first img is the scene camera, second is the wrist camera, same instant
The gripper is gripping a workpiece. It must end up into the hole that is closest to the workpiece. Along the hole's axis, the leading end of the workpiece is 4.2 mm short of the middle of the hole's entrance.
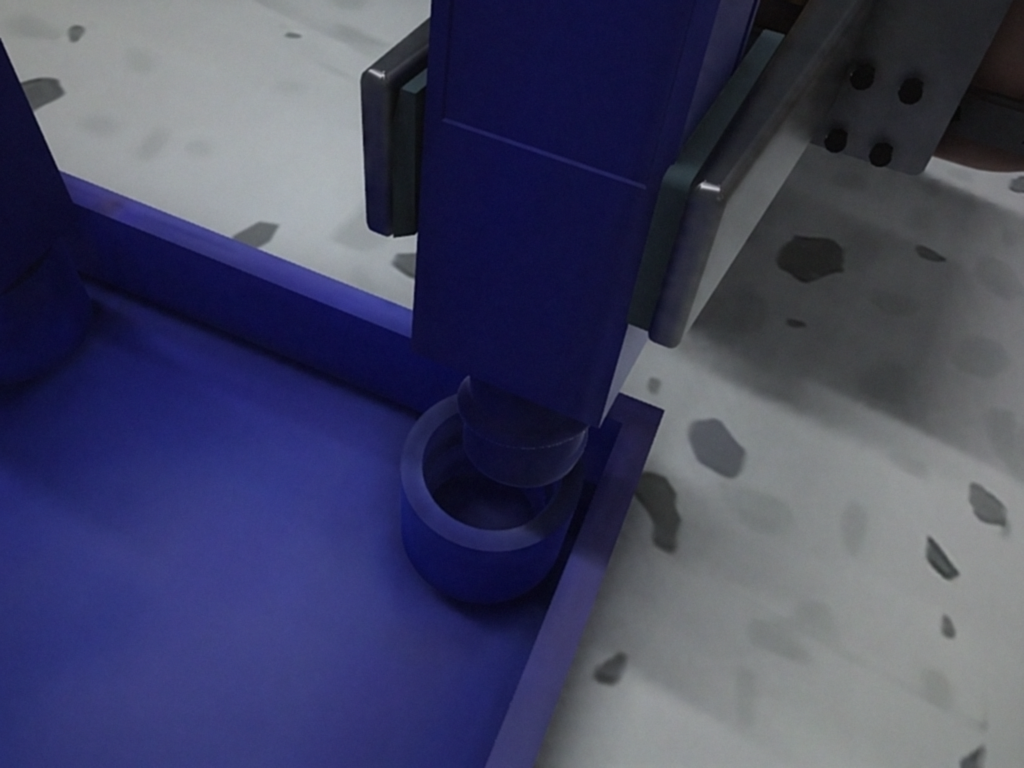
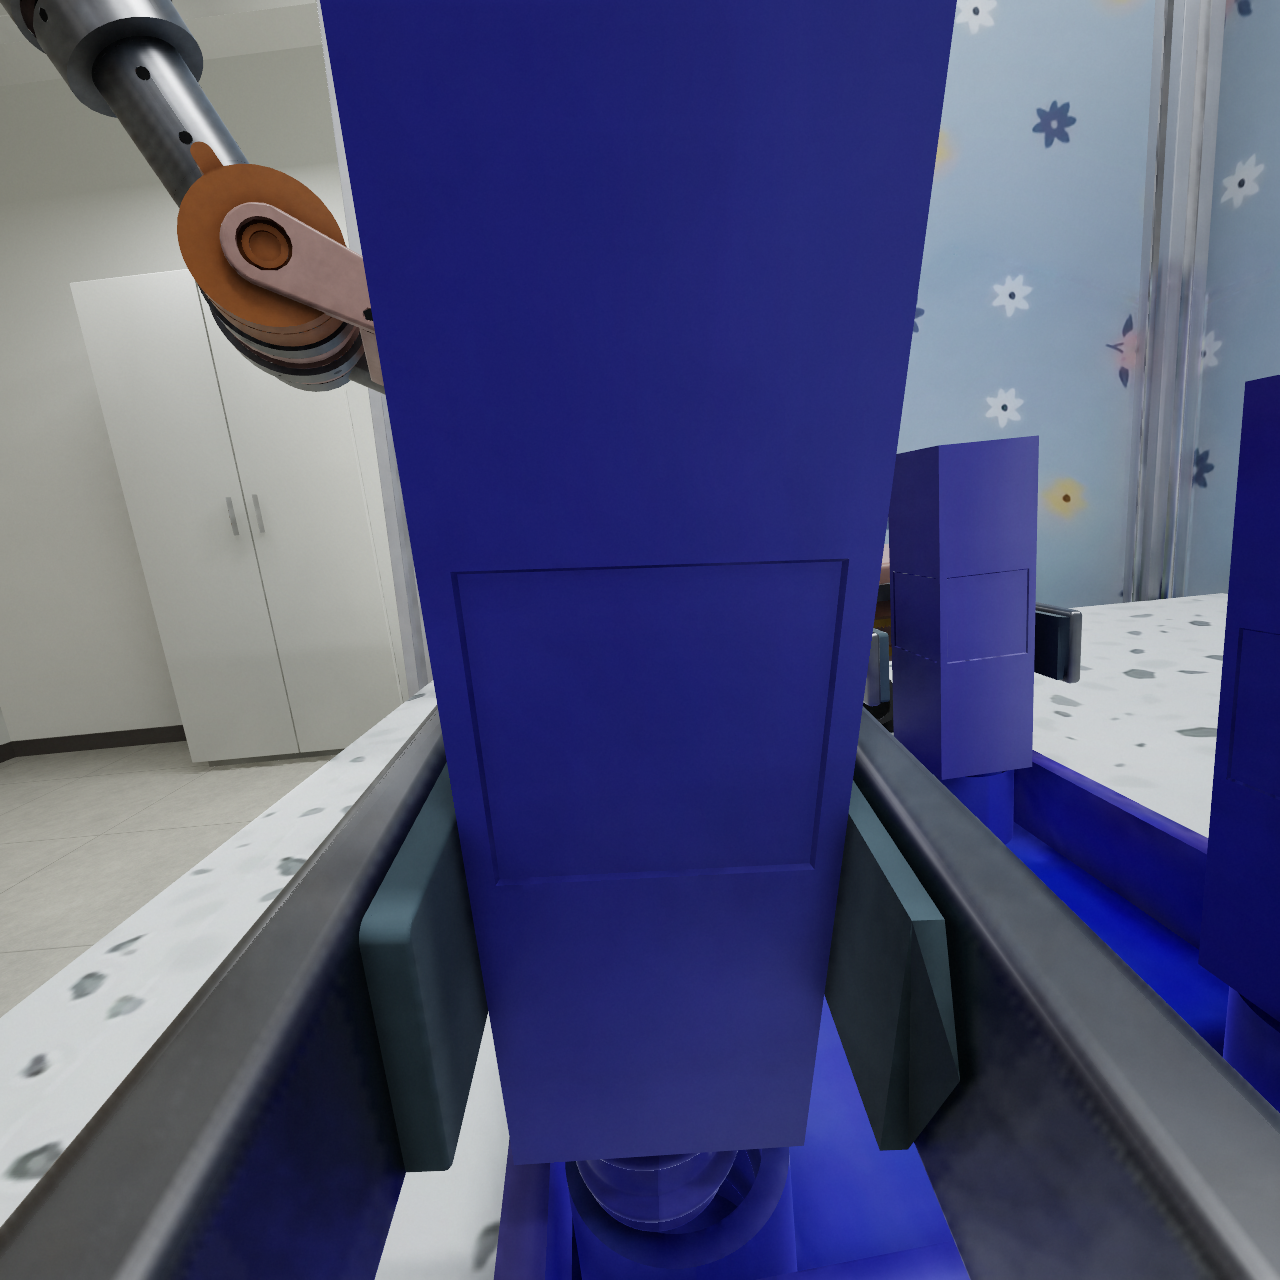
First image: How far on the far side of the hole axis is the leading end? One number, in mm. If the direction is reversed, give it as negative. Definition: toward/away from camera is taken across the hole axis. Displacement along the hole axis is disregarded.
+2.8
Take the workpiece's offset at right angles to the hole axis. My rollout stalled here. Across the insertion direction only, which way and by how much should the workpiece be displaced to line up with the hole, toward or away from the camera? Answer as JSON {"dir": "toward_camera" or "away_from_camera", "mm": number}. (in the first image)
{"dir": "toward_camera", "mm": 2.8}
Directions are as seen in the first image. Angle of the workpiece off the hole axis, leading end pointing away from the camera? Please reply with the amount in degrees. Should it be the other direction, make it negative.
-13
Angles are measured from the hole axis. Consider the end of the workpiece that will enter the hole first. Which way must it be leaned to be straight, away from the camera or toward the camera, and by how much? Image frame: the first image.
Away from the camera, 13°
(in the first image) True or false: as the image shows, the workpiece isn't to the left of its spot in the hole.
True
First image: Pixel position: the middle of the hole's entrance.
[492, 465]
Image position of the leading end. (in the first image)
[520, 444]
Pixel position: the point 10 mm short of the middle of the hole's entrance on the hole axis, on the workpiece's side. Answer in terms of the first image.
[497, 436]
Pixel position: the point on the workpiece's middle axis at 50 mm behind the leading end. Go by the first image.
[569, 194]
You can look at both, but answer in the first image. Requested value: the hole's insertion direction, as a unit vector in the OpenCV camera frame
[-0.10, 0.56, 0.82]
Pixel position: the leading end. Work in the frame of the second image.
[653, 1142]
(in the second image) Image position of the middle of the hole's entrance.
[675, 1138]
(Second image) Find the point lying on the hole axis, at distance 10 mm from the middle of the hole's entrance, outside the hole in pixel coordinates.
[669, 1081]
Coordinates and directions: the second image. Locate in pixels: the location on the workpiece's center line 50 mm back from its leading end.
[647, 863]
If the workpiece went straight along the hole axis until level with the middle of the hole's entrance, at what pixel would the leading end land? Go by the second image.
[656, 1167]
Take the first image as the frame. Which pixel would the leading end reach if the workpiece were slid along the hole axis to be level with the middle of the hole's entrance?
[518, 456]
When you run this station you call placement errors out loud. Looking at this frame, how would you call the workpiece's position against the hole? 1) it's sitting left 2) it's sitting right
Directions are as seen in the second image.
1
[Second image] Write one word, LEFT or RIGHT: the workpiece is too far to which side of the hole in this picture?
LEFT
